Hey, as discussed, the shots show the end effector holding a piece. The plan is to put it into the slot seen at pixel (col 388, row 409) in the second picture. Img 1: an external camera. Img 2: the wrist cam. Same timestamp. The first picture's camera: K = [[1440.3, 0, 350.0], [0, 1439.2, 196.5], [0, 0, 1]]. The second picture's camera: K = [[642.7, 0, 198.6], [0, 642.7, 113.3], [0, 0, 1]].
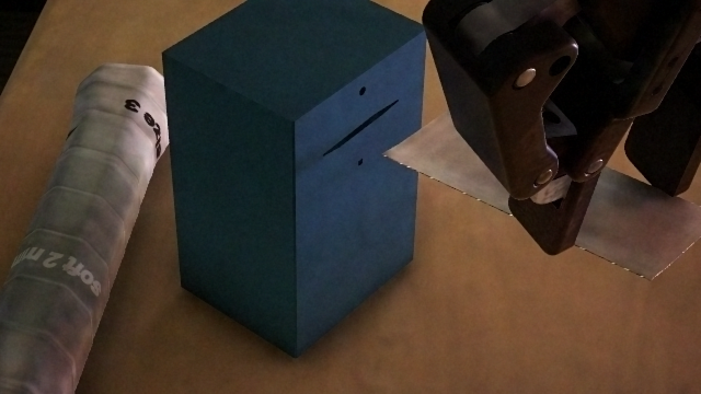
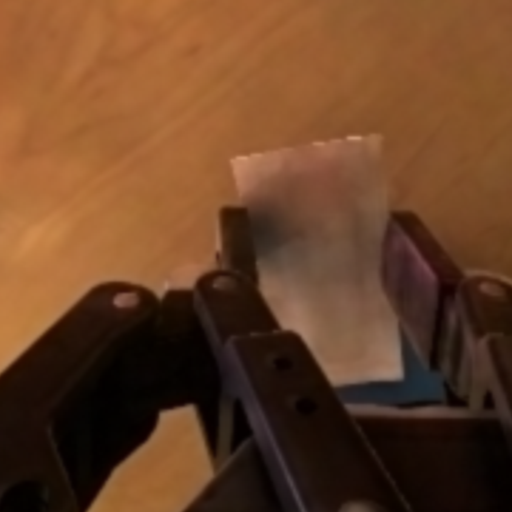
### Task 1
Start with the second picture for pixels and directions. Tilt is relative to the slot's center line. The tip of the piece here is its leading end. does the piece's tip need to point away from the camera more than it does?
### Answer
no
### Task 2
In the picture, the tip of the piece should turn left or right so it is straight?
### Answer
right
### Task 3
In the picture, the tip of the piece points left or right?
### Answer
left
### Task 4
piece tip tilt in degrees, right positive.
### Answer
-3
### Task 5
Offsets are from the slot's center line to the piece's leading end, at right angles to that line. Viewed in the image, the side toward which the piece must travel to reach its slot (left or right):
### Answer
Right
